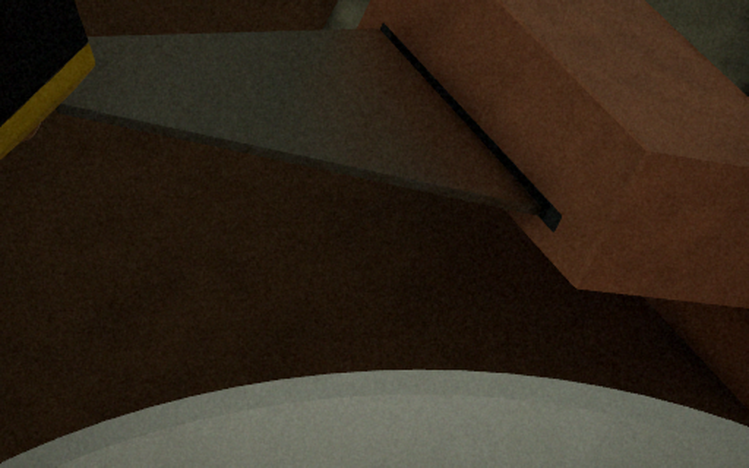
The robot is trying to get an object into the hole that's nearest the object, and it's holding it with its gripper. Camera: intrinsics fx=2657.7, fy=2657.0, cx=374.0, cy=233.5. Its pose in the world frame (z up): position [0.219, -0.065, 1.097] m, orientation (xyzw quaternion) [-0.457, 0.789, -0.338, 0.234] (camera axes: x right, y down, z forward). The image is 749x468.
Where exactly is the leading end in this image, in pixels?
[457, 118]
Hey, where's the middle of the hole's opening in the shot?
[464, 122]
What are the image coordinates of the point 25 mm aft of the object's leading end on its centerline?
[361, 109]
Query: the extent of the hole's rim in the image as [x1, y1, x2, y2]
[385, 33, 550, 219]
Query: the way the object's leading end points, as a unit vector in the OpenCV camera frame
[0.75, 0.05, 0.66]
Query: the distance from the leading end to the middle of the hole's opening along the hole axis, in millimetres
2
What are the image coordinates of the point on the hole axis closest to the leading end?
[456, 121]
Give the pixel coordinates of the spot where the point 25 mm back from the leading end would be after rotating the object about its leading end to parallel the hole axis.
[358, 102]
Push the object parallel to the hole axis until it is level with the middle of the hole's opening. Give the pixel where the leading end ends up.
[464, 120]
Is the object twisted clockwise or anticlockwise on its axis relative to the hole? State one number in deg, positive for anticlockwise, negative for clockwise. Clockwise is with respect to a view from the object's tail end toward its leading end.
-2
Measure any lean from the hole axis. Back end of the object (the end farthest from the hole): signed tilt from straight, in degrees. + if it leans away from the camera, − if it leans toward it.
-3°
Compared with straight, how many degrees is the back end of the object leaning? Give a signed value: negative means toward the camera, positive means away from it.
-3°
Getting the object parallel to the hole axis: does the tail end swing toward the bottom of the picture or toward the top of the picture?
Up
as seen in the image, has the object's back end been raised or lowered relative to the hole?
it's been lowered.
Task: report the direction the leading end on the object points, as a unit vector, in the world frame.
[0.07, -0.86, -0.51]
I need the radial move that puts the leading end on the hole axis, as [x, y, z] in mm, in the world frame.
[-0.3, 0.3, -0.4]
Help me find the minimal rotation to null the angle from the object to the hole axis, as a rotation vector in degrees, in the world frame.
[1, 2, -3]
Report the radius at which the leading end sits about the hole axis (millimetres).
1
